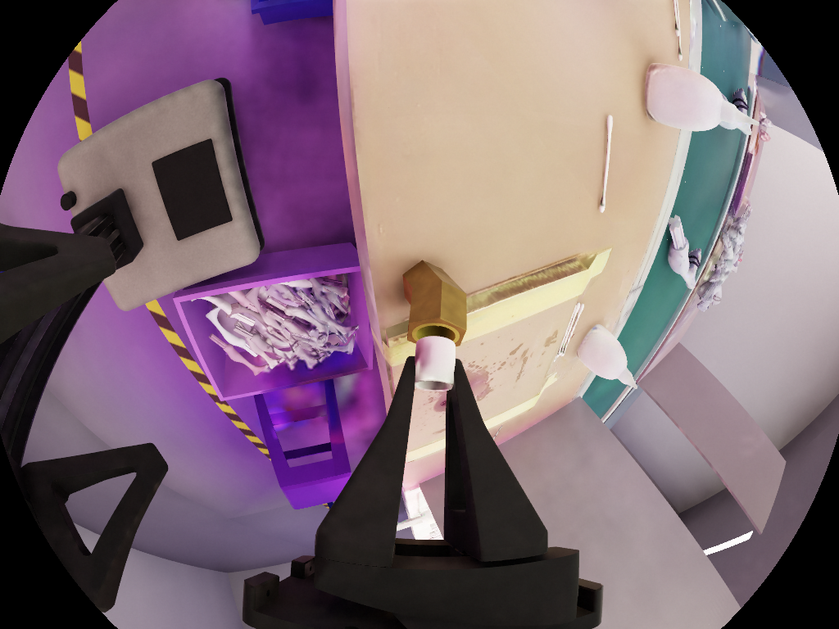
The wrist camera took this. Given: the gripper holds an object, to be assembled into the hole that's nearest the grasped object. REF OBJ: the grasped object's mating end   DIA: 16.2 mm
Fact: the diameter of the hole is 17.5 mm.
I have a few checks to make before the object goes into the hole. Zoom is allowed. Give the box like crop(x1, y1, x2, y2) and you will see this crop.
crop(370, 270, 490, 390)
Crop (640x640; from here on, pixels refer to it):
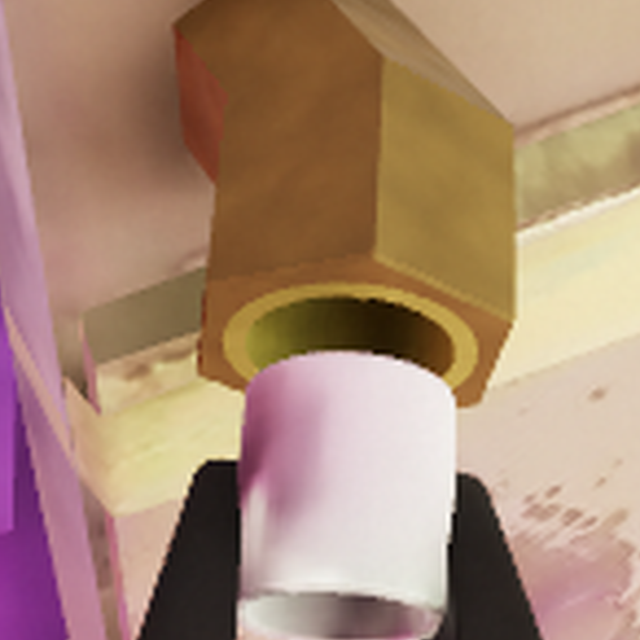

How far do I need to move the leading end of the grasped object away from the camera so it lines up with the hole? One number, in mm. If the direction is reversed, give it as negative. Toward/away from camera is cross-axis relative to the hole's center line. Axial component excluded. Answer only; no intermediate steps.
9

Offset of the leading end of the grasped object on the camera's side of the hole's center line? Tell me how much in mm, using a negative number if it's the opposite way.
9

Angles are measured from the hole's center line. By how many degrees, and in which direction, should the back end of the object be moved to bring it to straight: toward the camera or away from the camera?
4°, toward the camera

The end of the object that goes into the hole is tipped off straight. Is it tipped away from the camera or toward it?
toward

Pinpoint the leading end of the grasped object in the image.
[349, 396]

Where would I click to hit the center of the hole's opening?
[349, 351]

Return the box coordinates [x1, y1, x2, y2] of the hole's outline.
[245, 296, 454, 400]

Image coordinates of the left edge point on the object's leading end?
[245, 390]

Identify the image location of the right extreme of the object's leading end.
[454, 401]

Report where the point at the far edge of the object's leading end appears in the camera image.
[347, 436]

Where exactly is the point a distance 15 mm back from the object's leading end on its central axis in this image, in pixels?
[339, 585]

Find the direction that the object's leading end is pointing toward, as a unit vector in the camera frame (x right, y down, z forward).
[0.07, -0.87, 0.49]

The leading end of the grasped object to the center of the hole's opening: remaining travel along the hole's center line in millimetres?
9 mm

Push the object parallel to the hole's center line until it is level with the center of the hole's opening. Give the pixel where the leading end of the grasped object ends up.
[355, 297]
